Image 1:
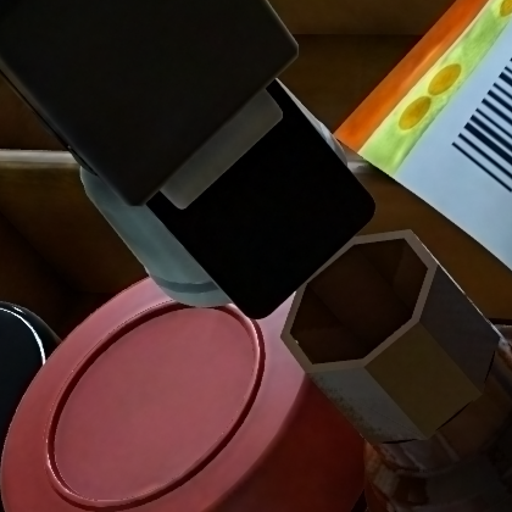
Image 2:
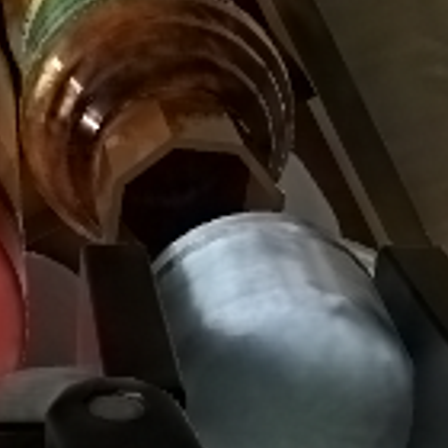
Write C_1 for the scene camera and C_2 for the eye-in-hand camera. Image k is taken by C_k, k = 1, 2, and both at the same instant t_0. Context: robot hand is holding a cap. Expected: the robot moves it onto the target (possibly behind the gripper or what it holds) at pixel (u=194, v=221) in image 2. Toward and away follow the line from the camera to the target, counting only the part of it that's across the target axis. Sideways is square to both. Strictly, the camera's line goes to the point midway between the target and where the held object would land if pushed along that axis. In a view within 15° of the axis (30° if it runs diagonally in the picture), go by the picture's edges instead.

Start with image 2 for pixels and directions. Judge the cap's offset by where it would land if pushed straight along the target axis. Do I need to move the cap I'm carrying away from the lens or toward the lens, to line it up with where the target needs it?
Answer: I need to move it toward the lens.
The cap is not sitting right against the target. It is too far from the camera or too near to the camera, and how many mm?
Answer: Too far from the camera, by 4.6 mm.
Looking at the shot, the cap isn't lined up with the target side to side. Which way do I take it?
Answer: Left
